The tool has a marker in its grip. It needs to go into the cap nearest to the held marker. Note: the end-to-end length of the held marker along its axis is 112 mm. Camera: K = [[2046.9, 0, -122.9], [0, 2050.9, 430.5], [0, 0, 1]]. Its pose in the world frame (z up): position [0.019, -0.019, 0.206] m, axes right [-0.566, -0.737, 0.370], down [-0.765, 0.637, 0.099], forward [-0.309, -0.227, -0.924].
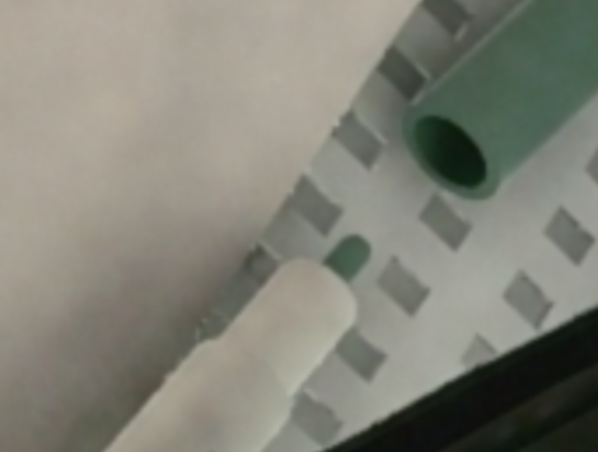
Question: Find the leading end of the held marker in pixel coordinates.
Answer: (361, 242)
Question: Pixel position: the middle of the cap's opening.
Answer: (450, 151)
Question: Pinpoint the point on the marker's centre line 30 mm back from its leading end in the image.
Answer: (205, 425)
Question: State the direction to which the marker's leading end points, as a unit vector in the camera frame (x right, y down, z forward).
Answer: [0.64, -0.68, 0.37]
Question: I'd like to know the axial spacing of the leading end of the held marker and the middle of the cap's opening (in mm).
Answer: 16.7 mm
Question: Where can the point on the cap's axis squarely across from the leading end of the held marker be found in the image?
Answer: (353, 242)
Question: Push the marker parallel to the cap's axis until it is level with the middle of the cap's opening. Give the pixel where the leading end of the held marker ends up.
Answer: (458, 150)
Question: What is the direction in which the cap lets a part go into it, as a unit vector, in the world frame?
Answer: [0.00, -1.00, -0.04]
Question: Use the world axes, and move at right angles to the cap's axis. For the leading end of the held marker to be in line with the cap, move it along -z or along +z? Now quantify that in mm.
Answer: -z, 1.5 mm
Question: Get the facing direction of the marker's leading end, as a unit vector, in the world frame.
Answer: [0.04, -0.98, -0.17]
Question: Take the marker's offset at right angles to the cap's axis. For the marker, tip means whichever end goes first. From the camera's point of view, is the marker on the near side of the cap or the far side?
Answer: The near side.
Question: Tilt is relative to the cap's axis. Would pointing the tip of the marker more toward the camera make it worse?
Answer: No
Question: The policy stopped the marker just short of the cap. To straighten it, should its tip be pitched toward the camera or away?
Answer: Its tip should be pitched toward the camera.
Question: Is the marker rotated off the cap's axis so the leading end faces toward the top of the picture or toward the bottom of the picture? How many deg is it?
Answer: up, 5.4 degrees
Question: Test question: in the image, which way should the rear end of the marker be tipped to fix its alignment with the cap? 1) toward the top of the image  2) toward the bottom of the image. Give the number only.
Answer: 1
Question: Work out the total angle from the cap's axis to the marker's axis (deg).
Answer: 8.0 degrees
